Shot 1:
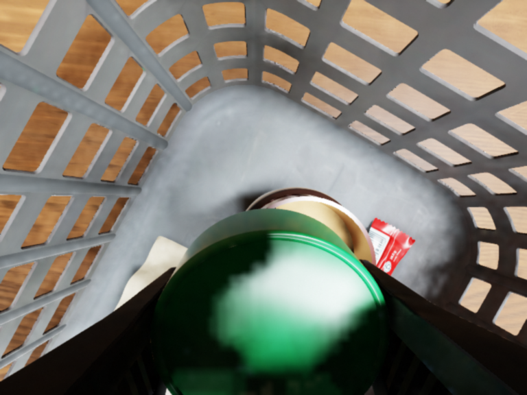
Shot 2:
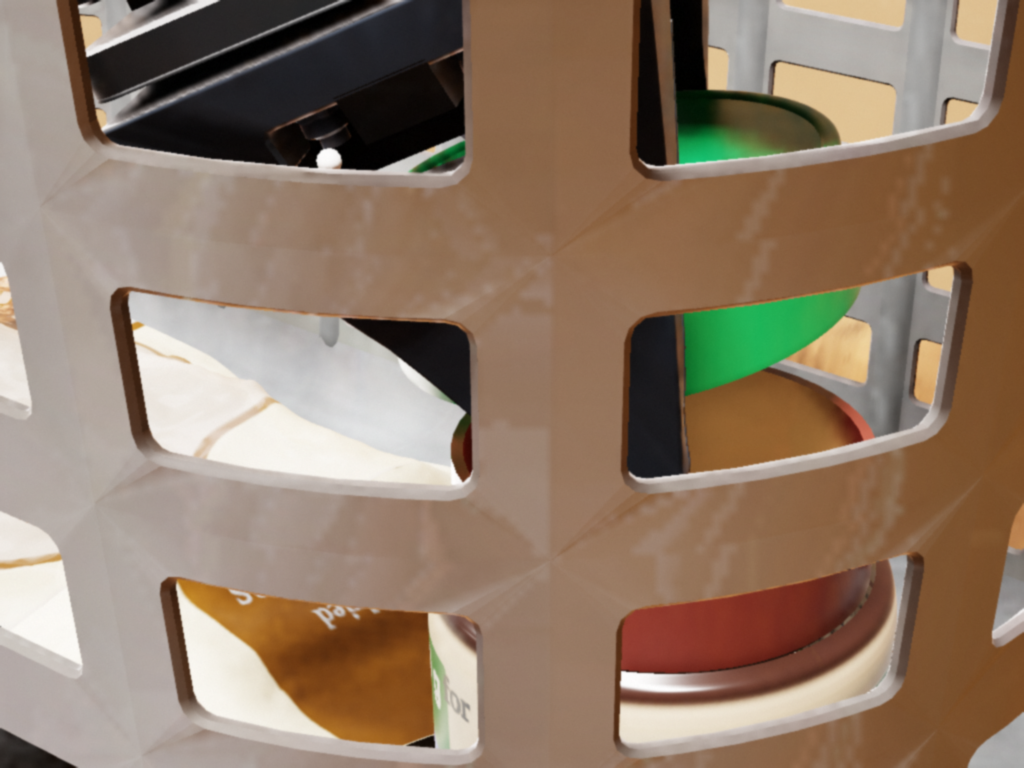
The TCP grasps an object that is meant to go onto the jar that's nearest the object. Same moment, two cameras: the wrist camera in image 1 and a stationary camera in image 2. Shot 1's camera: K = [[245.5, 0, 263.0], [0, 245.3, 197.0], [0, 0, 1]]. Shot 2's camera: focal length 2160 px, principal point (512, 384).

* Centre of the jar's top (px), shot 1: (305, 267)
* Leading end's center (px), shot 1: (268, 299)
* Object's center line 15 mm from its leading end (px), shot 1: (270, 330)
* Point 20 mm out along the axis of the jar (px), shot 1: (316, 287)
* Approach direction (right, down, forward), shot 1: [-0.02, -0.03, 1.00]
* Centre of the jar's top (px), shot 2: (663, 443)
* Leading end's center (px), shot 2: (627, 305)
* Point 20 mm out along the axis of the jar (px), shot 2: (664, 311)
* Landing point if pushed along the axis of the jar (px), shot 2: (626, 390)
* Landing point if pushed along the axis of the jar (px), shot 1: (267, 284)
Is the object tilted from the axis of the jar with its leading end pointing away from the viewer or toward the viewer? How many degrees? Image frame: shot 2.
0 deg
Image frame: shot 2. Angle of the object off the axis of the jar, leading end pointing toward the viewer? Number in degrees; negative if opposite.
0
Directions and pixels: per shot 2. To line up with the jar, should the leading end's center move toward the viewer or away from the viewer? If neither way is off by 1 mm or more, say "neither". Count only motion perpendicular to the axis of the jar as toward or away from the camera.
Toward
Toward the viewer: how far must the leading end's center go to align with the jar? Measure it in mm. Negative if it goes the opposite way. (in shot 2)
+16.4
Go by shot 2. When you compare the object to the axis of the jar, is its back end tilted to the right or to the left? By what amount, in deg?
10 deg left
